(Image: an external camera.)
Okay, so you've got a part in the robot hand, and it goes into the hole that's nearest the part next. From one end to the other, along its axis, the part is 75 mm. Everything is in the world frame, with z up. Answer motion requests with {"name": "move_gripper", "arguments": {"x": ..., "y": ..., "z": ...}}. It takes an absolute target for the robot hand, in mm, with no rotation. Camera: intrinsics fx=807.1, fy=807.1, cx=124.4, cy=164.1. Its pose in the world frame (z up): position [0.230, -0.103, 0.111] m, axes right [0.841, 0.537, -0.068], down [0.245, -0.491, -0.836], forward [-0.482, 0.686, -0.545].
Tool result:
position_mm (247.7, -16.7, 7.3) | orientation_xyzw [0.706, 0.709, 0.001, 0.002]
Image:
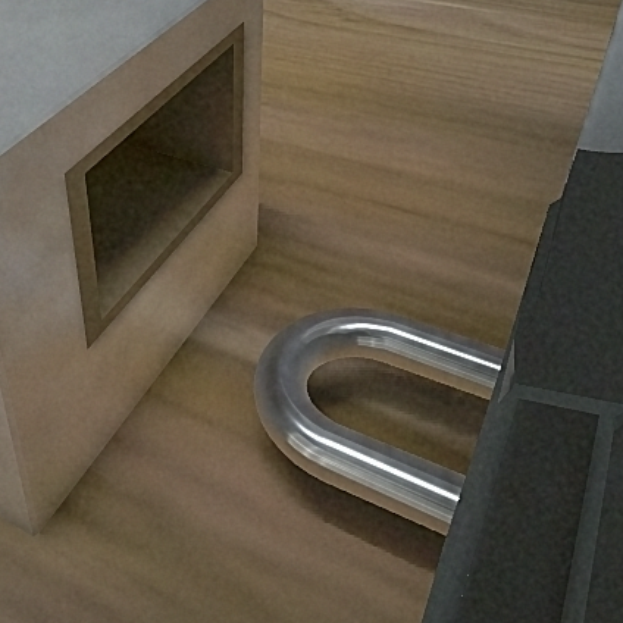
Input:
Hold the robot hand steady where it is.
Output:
{"name": "move_gripper", "arguments": {"x": 247.7, "y": -16.7, "z": 7.3}}
